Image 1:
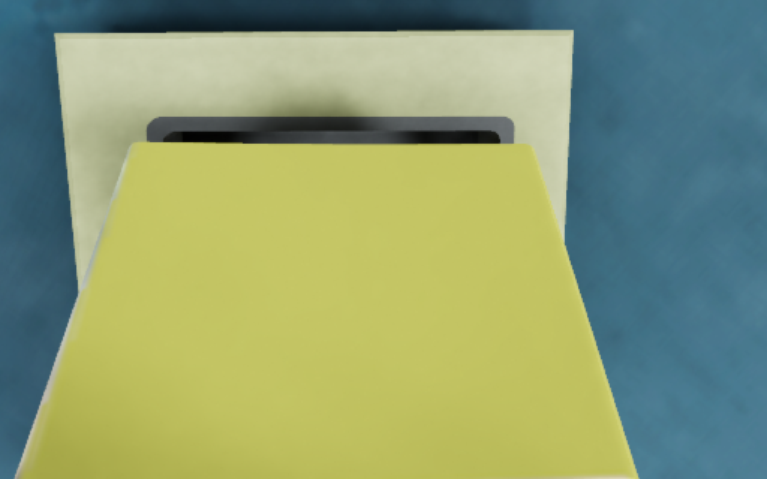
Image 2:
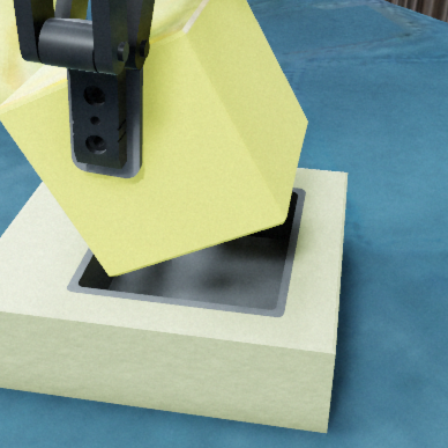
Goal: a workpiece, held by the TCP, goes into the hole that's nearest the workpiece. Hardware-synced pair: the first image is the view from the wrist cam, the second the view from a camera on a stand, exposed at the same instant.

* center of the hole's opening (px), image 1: [336, 290]
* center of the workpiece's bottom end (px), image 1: [334, 280]
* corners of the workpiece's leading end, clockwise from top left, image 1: [127, 138], [532, 136], [490, 387], [180, 394]
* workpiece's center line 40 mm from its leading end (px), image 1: [335, 448]
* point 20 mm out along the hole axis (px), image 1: [338, 318]
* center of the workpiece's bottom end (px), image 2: [217, 196]
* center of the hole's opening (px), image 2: [197, 234]
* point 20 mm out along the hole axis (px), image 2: [196, 192]
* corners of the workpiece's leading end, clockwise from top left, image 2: [164, 175], [309, 123], [289, 224], [110, 280]
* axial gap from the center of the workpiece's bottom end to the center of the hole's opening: 18.7 mm
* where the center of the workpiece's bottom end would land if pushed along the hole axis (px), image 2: [217, 235]
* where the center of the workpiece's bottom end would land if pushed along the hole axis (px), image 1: [333, 257]
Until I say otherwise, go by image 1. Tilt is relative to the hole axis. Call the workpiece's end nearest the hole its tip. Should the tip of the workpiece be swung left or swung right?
It should be swung left.
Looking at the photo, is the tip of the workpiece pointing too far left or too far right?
It's pointing too far right.
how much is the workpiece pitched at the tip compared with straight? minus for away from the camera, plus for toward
+27.6°
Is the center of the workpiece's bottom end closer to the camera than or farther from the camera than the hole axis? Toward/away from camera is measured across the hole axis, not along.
closer
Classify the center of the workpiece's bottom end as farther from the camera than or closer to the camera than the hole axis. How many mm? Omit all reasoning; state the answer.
closer, 7.7 mm
